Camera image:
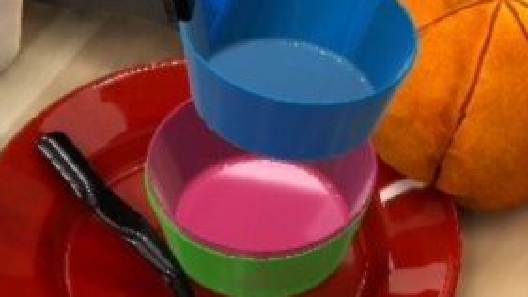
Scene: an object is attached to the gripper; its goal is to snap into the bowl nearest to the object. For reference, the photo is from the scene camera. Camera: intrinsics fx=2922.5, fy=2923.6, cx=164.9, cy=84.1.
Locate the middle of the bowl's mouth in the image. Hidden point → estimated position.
[262, 164]
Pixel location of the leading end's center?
[285, 101]
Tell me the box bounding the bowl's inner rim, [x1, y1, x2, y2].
[150, 82, 373, 250]
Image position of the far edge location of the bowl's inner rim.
[263, 82]
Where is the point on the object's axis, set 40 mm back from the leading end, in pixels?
[296, 39]
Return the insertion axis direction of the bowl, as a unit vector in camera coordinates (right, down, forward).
[0.02, 0.68, 0.73]
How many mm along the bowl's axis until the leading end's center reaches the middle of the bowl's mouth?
51 mm
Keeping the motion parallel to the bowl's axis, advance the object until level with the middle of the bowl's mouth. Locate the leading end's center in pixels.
[284, 167]
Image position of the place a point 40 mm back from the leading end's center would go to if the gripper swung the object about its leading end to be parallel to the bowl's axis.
[285, 46]
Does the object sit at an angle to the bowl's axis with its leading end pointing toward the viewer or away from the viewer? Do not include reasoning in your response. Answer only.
Toward
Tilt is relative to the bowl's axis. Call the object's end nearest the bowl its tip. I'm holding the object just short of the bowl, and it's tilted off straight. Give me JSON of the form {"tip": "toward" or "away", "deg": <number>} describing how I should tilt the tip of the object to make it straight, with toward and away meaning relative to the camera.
{"tip": "away", "deg": 8}
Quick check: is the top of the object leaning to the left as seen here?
No.
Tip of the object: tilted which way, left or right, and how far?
7° to the left
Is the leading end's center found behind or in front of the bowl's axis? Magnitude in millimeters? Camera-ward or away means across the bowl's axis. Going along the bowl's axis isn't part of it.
In front, 2 mm
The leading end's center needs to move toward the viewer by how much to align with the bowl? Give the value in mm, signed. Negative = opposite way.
-2
